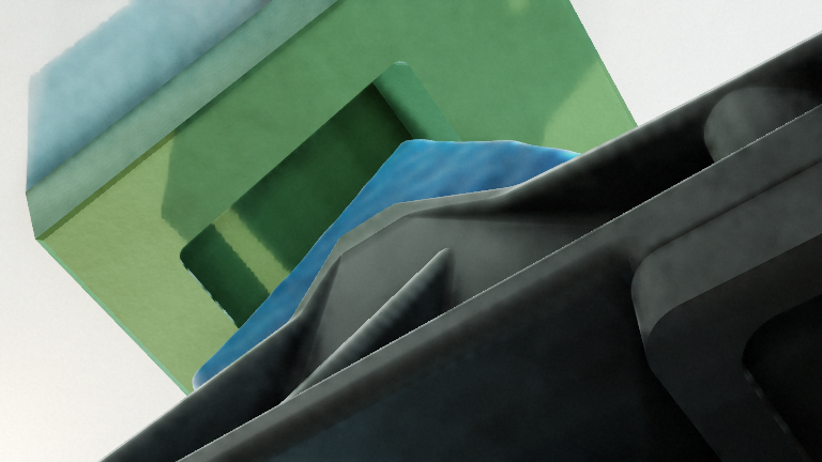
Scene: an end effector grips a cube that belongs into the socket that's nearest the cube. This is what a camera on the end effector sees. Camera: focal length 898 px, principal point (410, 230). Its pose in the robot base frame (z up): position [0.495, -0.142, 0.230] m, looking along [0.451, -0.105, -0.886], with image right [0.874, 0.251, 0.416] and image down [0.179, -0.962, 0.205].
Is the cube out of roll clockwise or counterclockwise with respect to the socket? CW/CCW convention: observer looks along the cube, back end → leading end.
counterclockwise
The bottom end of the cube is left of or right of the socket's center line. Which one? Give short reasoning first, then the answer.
Leading end at (405, 362), socket at (380, 266)
Gap along the axis ≈ 35.5 mm
Pushed straight in, it lands at (338, 307)
Its miss has a component of 42.1 px left
Scale that way ≈ 4.29 px/mm
Offset = 42.1 / 4.29 = 9.8 mm
Answer: left
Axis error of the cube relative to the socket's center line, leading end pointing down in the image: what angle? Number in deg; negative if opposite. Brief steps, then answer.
Leading end at (405, 362)
10 mm back along its center line: (432, 374)
If it were straight, that would be at (429, 381)
The difference has a component of 5.8 px up in the image
At about 5.41 px/mm, that's 5.8 / 5.41 = 1.1 mm
Its back end leans asin(1.1 / 10) = 6° that way, so its leading end points down in the image
Answer: 6
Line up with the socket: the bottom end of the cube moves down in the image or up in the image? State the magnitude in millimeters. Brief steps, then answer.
Leading end at (405, 362), socket at (380, 266)
Gap along the axis ≈ 35.5 mm
Pushed straight in, it lands at (338, 307)
Its miss has a component of 36.5 px down in the image
Scale that way ≈ 4.38 px/mm
Offset = 36.5 / 4.38 = 8.3 mm
Answer: up, 8.3 mm
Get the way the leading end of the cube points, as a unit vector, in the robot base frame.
[-0.03, -0.12, -0.99]
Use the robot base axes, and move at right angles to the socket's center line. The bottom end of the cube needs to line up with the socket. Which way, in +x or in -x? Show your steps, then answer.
Move right ≈ 9.8 mm, along [0.96, 0.28, 0.00]
Move down in the image ≈ -8.3 mm, along [0.28, -0.96, 0.00]
x: 9.8 × 0.96 + -8.3 × 0.28 = 7.1 mm
Answer: +x
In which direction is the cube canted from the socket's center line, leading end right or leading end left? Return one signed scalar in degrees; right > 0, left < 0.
-4
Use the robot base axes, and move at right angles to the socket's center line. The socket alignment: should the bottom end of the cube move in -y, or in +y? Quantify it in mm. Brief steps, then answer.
Move right ≈ 9.8 mm, along [0.96, 0.28, 0.00]
Move down in the image ≈ -8.3 mm, along [0.28, -0.96, 0.00]
y: 9.8 × 0.28 + -8.3 × -0.96 = 10.7 mm
Answer: +y, 10.7 mm
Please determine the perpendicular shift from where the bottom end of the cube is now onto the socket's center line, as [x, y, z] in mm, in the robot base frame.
[7.1, 10.7, 0.0]
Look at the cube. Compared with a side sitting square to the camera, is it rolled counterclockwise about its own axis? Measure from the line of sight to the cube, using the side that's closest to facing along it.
no
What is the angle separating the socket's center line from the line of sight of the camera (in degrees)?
27°
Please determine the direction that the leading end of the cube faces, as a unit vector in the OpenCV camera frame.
[-0.47, -0.09, 0.88]
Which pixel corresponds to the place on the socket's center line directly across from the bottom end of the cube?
(453, 311)
